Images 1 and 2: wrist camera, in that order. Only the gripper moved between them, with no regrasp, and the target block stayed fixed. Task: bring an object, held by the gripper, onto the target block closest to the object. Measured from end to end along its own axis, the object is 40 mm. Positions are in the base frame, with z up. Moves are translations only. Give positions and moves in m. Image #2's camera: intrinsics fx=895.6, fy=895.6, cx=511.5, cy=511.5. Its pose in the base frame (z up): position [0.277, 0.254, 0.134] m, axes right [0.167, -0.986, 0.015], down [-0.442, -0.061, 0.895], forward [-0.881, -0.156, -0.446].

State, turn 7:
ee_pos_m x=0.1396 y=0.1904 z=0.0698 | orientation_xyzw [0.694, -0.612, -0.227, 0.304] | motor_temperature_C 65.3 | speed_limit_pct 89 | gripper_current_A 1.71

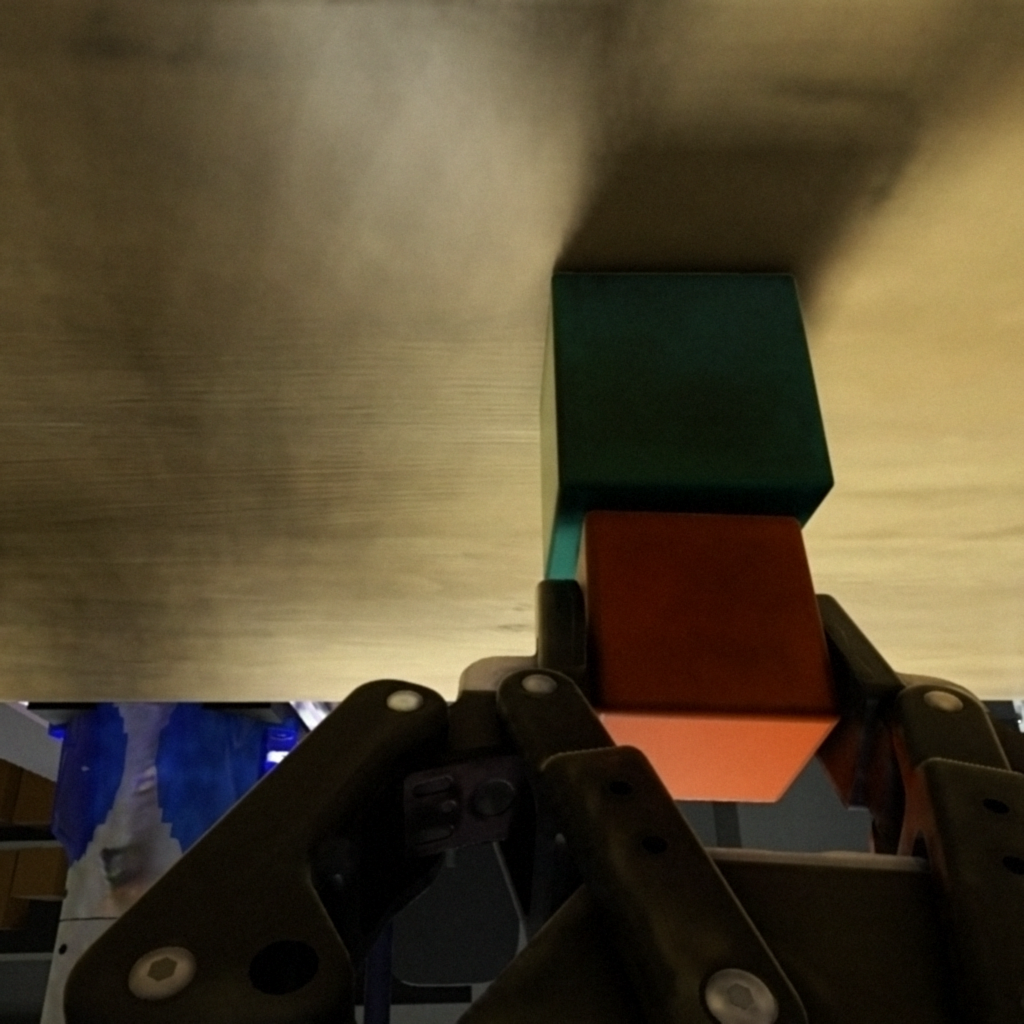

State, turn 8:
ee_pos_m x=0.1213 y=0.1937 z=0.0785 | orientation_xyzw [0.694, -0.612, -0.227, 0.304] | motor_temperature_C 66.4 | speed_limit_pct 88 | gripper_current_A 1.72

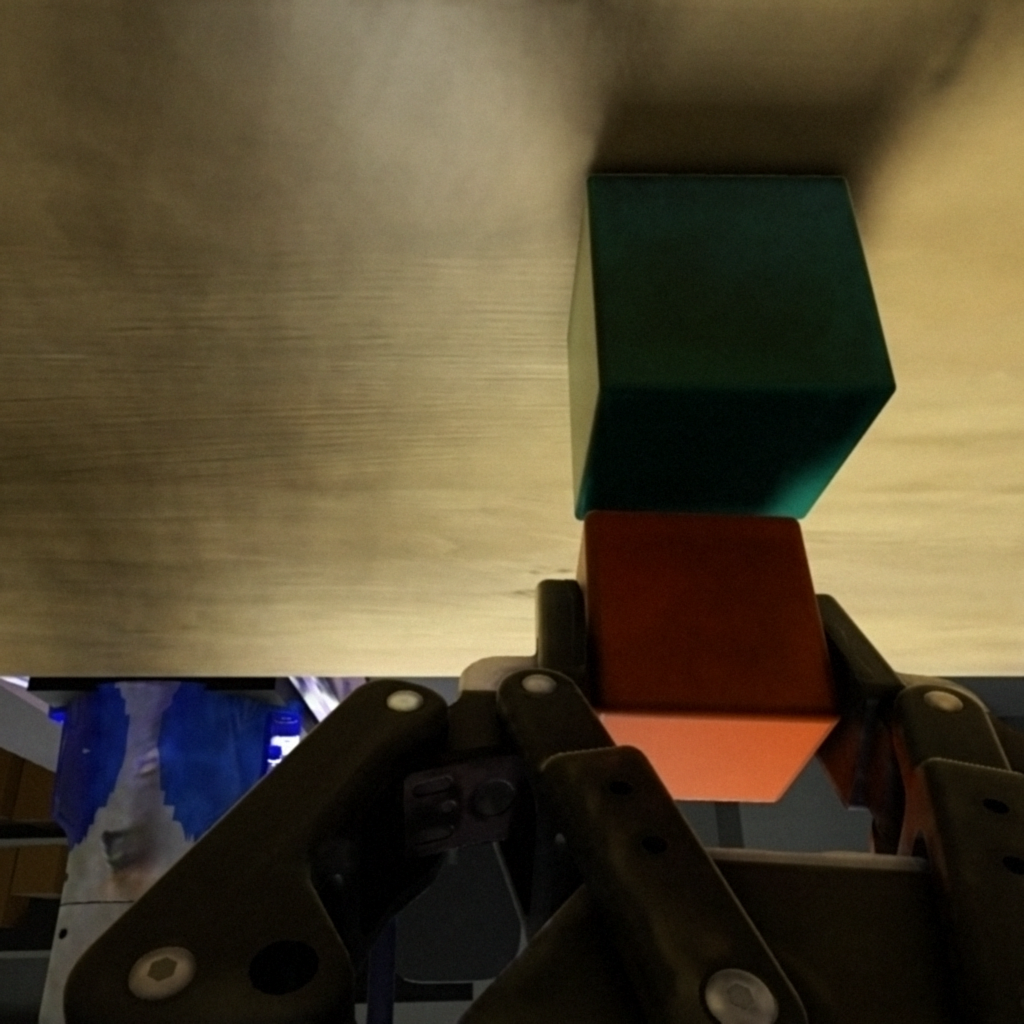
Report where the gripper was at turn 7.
x=0.1396 y=0.1904 z=0.0698
